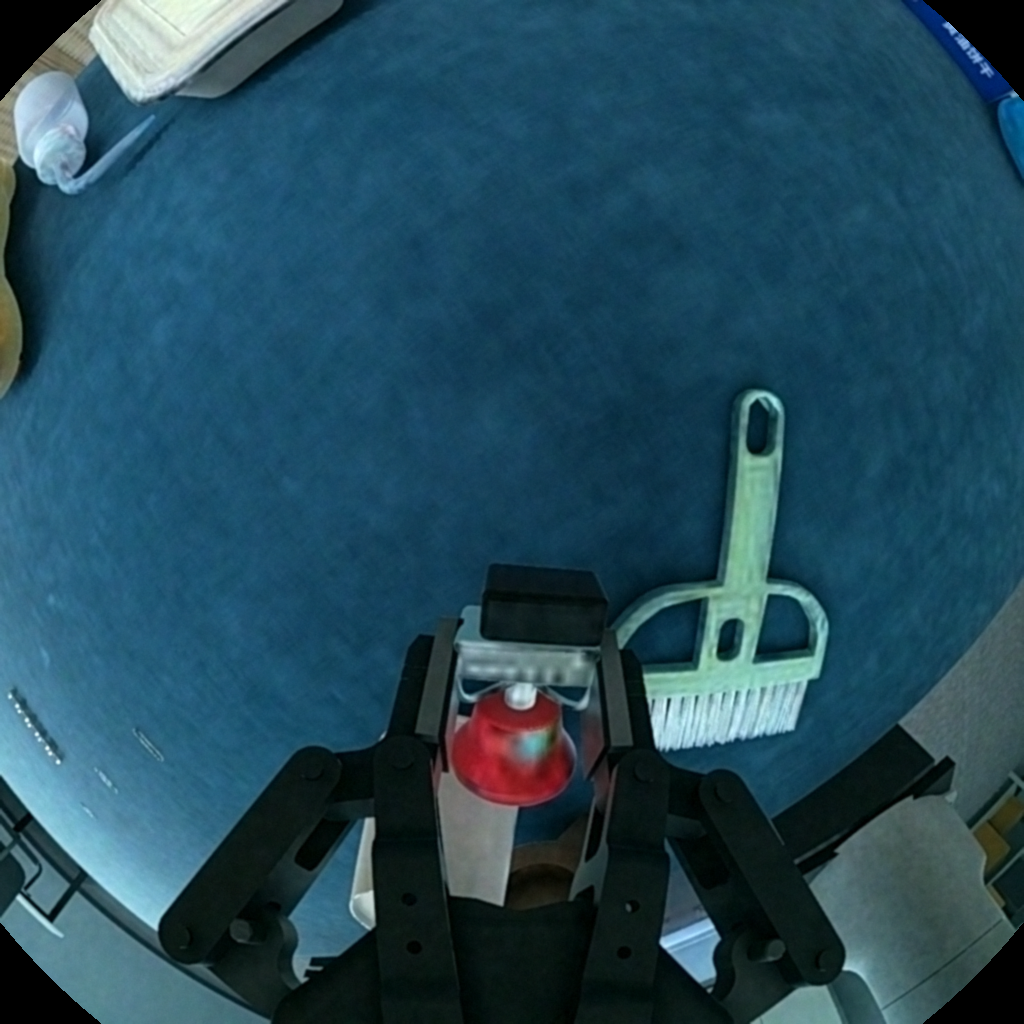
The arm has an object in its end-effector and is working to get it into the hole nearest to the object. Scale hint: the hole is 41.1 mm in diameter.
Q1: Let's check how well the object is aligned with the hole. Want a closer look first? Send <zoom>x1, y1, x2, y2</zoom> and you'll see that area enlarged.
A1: <zoom>160, 454, 730, 1024</zoom>
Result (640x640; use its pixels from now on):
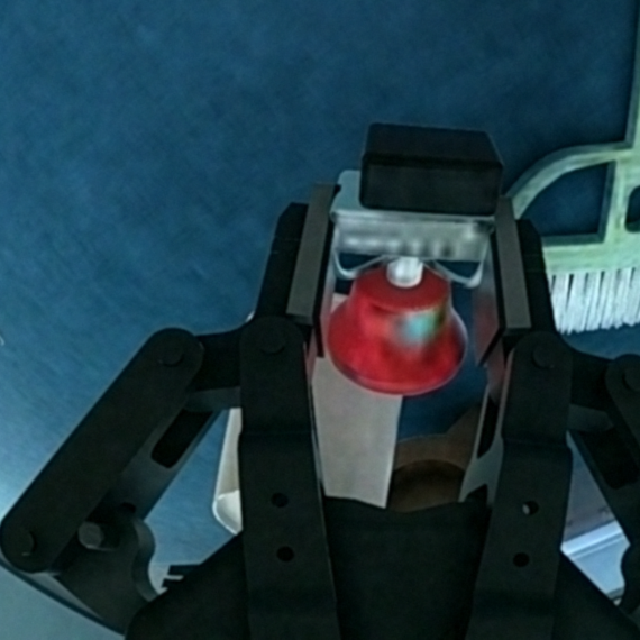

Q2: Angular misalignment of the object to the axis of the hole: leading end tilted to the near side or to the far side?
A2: Far side

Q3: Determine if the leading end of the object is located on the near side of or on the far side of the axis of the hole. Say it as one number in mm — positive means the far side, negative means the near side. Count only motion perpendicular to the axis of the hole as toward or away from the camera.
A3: -2.4

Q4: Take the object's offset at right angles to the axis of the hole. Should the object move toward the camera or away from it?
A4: away

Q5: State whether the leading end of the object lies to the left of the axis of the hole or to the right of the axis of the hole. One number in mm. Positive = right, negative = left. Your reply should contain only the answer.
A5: +7.9

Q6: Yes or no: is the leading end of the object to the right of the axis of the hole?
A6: Yes

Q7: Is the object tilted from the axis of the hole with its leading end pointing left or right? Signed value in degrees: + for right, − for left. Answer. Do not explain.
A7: -16

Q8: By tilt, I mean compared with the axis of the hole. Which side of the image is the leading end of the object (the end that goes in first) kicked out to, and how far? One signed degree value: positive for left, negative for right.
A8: 16°

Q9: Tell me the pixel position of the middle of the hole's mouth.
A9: (424, 498)

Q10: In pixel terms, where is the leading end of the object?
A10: (394, 347)

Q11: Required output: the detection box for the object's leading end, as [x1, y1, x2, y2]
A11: [325, 304, 463, 398]

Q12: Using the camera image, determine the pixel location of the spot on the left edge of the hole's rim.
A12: (374, 512)

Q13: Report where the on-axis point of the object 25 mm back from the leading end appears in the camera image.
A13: (403, 280)

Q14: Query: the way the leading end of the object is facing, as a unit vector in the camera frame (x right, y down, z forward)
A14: [-0.09, 0.97, 0.23]

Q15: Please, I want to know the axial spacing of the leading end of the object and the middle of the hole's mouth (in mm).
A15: 94.0

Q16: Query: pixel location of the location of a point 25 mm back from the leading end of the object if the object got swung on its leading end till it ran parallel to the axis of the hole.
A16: (374, 281)

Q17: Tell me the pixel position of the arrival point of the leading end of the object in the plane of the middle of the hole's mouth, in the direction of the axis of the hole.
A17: (445, 497)
